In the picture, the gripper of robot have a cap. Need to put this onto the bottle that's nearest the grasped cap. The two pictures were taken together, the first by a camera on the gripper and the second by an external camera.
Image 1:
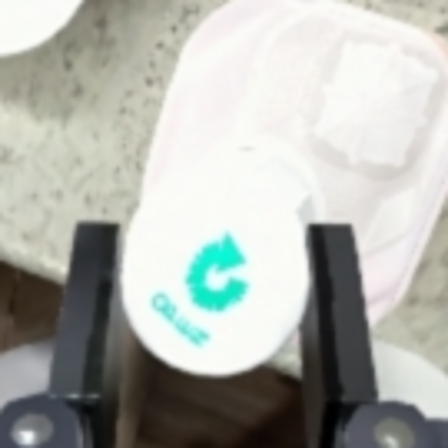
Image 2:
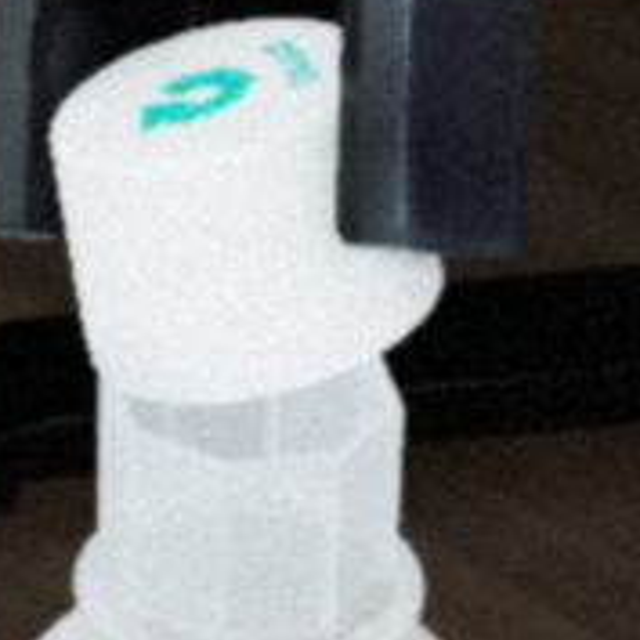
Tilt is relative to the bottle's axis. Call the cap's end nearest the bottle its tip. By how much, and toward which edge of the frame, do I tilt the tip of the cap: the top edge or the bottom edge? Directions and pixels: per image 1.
2° toward the top edge

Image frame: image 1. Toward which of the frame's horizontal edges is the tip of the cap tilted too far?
Toward the bottom edge

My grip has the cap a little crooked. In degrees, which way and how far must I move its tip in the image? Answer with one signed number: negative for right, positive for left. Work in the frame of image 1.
-17°

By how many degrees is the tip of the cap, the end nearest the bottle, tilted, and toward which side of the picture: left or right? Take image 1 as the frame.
17° to the left

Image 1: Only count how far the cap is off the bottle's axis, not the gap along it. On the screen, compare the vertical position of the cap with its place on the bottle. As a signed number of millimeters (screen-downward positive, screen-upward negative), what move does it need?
-2.6 mm

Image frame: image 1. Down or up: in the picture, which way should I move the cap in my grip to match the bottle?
up

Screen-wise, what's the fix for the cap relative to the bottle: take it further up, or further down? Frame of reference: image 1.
Take it further up on the screen.
